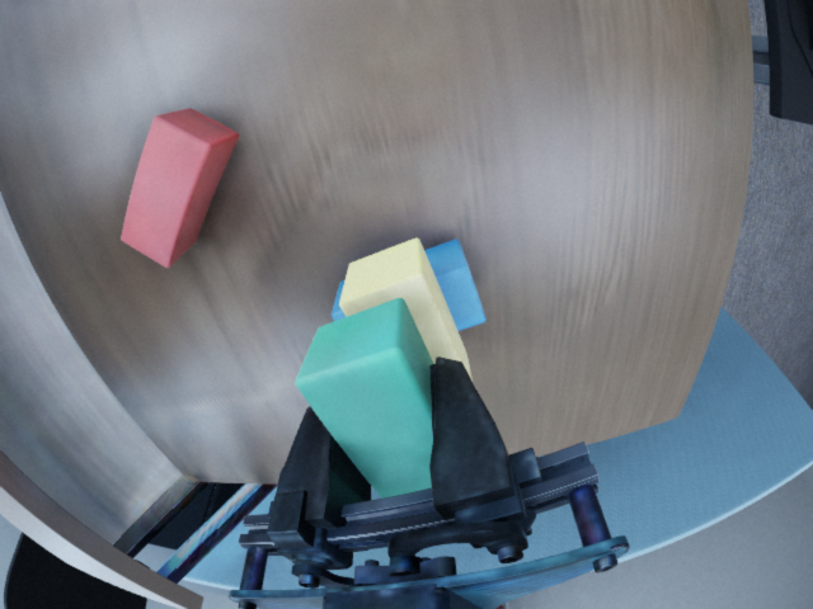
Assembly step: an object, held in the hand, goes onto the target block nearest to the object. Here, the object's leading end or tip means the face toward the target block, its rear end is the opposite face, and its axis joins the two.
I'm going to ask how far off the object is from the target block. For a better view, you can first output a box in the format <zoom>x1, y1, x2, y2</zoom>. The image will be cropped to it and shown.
<zoom>220, 210, 510, 500</zoom>
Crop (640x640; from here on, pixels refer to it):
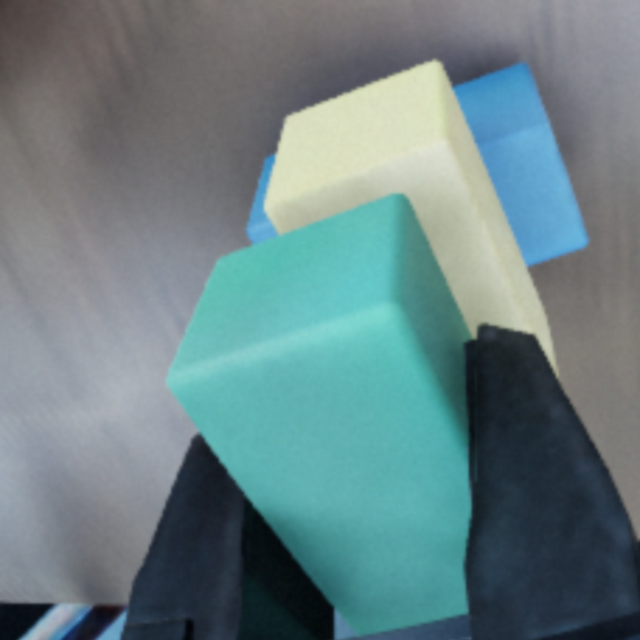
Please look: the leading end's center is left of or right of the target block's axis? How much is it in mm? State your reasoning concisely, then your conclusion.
Leading end at (391, 383), target block at (431, 327)
Gap along the axis ≈ 7.8 mm
Pushed straight on, it lands at (392, 349)
Its miss has a component of 39.5 px left
Scale that way ≈ 6.2 px/mm
Offset = 39.5 / 6.2 = 6.4 mm
=> 6.4 mm left
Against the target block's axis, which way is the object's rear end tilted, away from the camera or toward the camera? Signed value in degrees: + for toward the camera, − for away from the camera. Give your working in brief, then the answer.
Leading end at (391, 383)
20 mm back along its center line: (386, 472)
If it were straight, that would be at (391, 484)
The difference has a component of 10.8 px toward the camera
At about 4.39 px/mm, that's 10.8 / 4.39 = 2.5 mm
Its rear end leans asin(2.5 / 20) = 7° that way, so its leading end points away from the camera
=> 7
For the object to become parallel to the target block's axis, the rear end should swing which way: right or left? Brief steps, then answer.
Leading end at (391, 383)
20 mm back along its center line: (386, 472)
If it were straight, that would be at (391, 484)
The difference has a component of 4.5 px left
At about 7.26 px/mm, that's 4.5 / 7.26 = 0.6 mm
Its rear end leans asin(0.6 / 20) = 2° that way, so its leading end points right
=> Right
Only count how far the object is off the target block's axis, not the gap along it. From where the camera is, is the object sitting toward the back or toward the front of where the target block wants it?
back
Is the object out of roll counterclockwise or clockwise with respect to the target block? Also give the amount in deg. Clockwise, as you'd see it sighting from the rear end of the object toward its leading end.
0°
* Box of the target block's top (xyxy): [256, 136, 570, 463]
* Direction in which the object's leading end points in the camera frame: [0.02, -0.44, 0.90]
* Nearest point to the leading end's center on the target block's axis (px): (432, 361)
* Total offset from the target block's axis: 7.9 mm
